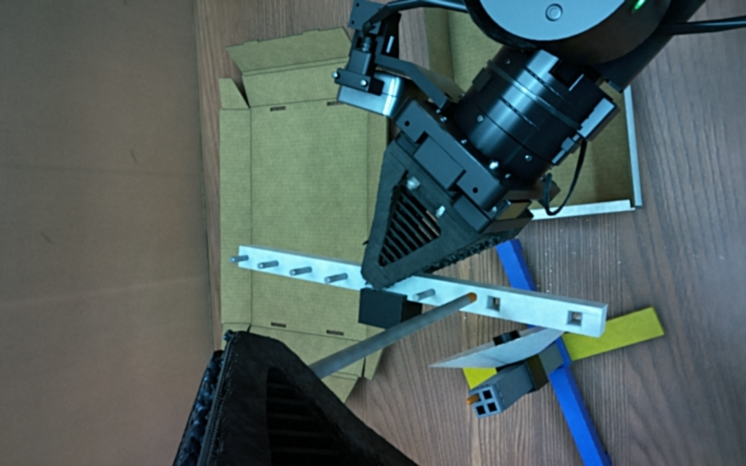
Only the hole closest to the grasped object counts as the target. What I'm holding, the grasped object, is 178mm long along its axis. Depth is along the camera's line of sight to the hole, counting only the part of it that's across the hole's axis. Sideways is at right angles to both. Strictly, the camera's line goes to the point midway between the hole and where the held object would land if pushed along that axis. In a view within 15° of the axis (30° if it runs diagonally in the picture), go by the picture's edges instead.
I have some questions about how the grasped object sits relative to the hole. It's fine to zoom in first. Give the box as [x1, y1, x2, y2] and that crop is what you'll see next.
[430, 240, 530, 340]
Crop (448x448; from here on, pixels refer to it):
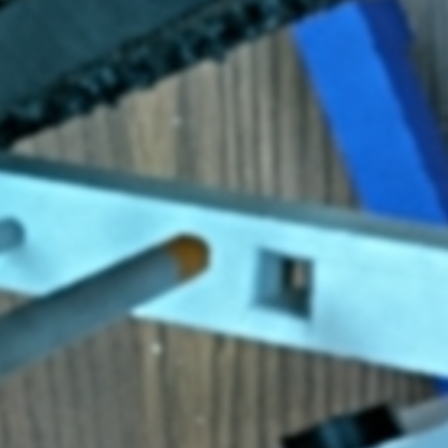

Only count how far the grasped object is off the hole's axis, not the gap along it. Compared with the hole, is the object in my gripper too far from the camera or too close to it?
It's too far from the camera.

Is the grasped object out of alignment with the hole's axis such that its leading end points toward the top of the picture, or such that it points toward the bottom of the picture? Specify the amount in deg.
up, 1.8 deg

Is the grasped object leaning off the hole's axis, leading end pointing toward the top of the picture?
yes
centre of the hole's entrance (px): (281, 283)
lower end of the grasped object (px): (201, 249)
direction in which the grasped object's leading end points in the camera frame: [0.49, -0.07, 0.87]
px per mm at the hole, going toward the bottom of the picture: 9.0
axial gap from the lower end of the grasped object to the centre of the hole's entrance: 13 mm
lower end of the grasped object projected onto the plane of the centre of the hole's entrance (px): (240, 235)
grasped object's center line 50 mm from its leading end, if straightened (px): (14, 321)
